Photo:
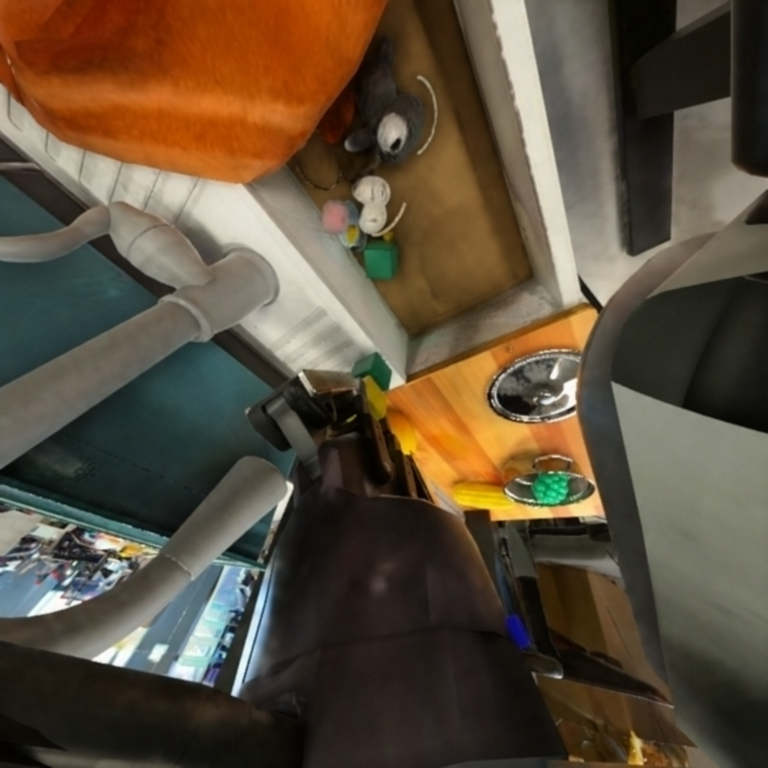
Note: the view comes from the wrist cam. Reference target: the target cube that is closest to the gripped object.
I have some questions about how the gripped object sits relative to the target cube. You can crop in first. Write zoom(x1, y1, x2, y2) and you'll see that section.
zoom(310, 330, 410, 430)
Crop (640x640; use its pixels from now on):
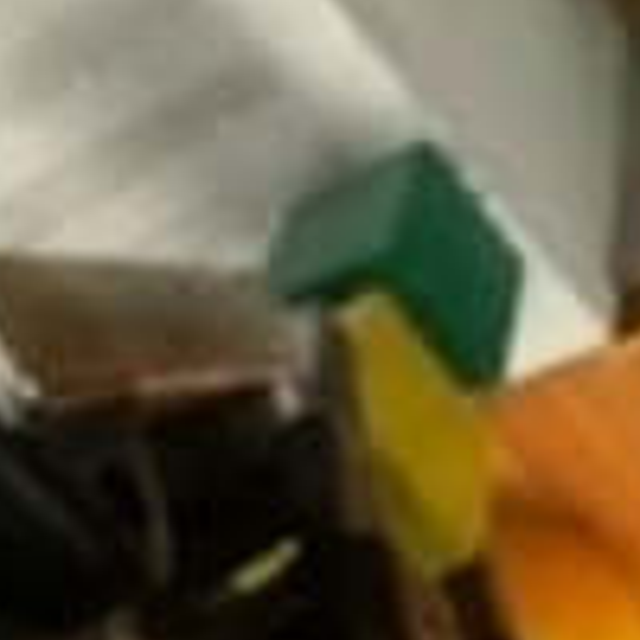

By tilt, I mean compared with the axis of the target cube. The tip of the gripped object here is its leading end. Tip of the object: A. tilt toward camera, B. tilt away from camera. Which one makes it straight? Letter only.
A

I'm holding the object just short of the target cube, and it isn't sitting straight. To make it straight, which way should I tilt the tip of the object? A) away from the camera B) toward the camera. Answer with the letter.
B

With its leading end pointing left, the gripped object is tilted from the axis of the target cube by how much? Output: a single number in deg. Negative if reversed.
1
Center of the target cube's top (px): [372, 356]
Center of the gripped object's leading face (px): [356, 407]
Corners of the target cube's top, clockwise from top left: [235, 321], [392, 252], [509, 390], [354, 446]
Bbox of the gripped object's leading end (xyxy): [212, 283, 499, 519]
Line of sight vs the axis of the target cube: 46 degrees
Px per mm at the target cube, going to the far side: 4.7
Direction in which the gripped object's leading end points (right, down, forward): [0.08, -0.52, 0.85]
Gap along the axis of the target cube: 11 mm
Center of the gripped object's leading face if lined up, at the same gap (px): [357, 407]
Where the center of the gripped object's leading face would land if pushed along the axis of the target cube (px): [372, 355]
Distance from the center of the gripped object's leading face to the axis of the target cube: 0 mm
